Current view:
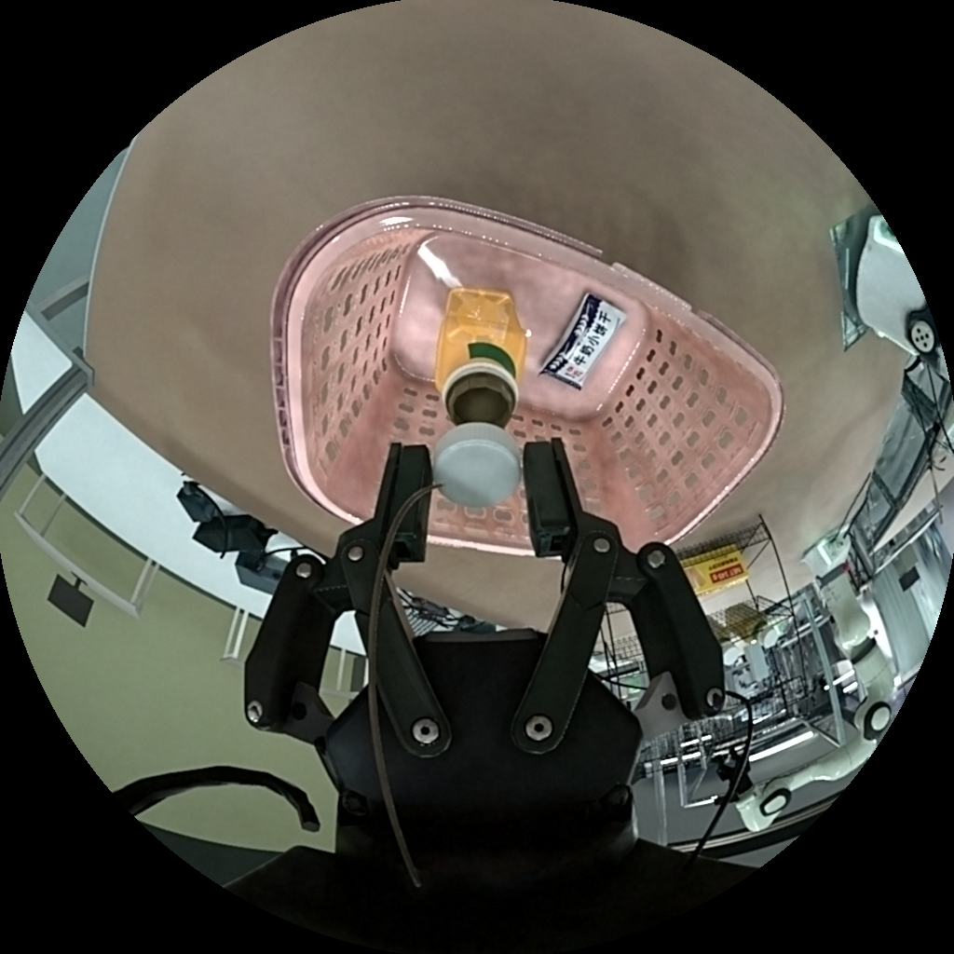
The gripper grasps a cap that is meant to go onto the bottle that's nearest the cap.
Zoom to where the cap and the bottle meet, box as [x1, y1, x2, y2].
[410, 350, 590, 530]
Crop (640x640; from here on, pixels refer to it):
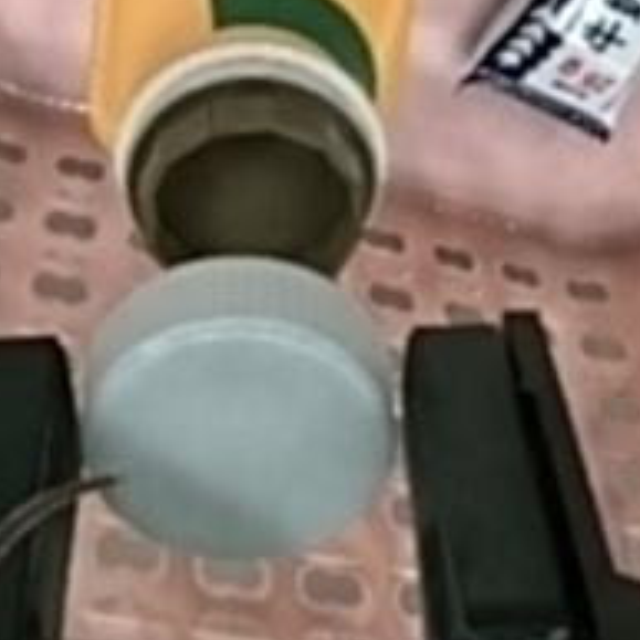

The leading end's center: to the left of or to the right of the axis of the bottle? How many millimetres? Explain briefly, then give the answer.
Leading end at (238, 387), bottle at (252, 220)
Gap along the axis ≈ 32.3 mm
Pushed straight on, it lands at (235, 236)
Its miss has a component of 17.9 px to the left
Scale that way ≈ 6.87 px/mm
Offset = 17.9 / 6.87 = 2.6 mm
So: Left, 2.6 mm

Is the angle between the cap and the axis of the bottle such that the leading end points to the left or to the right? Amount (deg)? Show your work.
Leading end at (238, 387)
10 mm back along its center line: (238, 439)
If it were straight, that would be at (239, 444)
The difference has a component of 0.6 px to the left
At about 8.35 px/mm, that's 0.6 / 8.35 = 0.1 mm
Its tail end leans asin(0.1 / 10) = 1° that way, so its leading end points to the right
So: Right, 1°

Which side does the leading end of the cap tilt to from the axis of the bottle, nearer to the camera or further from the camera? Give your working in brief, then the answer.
If it were straight, the cap would be seen about 43° from end-on
It's seen about 38° from end-on
Its tail end leans 43 - 38 = 5° nearer to the camera, so its leading end points further from the camera
So: Further

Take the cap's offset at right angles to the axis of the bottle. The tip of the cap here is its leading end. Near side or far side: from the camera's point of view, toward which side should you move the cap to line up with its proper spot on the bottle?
Near side

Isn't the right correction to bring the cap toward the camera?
Yes
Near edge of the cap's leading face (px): (233, 255)
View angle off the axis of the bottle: 35°
